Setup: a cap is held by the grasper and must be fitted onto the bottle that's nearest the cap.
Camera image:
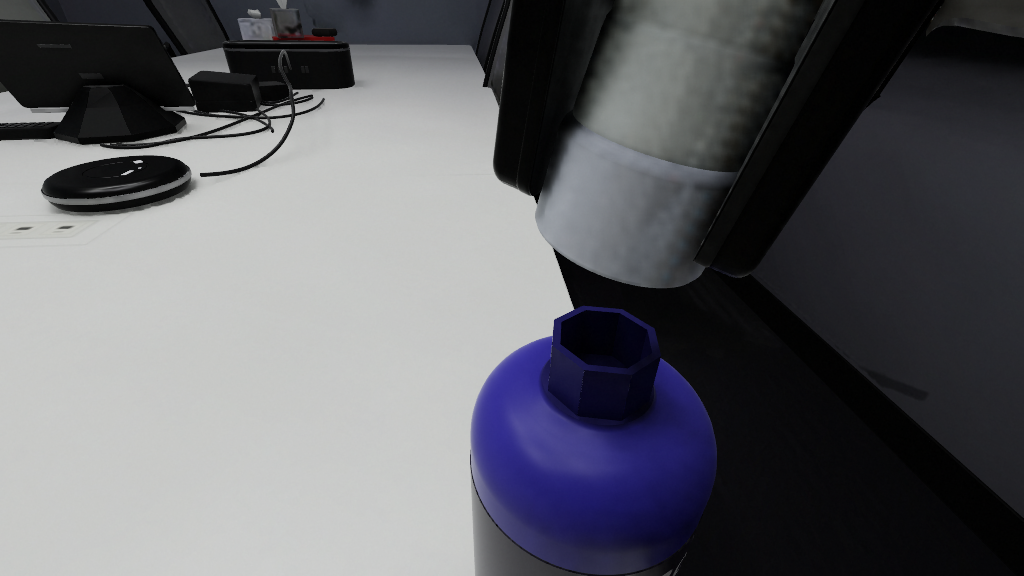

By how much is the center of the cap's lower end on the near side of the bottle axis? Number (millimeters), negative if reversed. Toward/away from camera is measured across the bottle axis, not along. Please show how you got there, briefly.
Leading end at [617, 238], bottle at [604, 337]
Gap along the axis ≈ 21.3 mm
Pushed straight on, it lands at [598, 350]
Its miss has a component of 14.1 px to the near side
Scale that way ≈ 3.56 px/mm
Offset = 14.1 / 3.56 = 4.0 mm
Answer: 4.0
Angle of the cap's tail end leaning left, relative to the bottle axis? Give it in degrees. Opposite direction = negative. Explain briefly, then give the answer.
Leading end at [617, 238]
20 mm back along its center line: [674, 95]
If it were straight, that would be at [641, 89]
The difference has a component of 33.7 px right
At about 8.55 px/mm, that's 33.7 / 8.55 = 3.9 mm
Its tail end leans asin(3.9 / 20) = 11° that way, so its leading end points left
Answer: -11
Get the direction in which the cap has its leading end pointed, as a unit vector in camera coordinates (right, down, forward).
[-0.21, 0.80, 0.56]
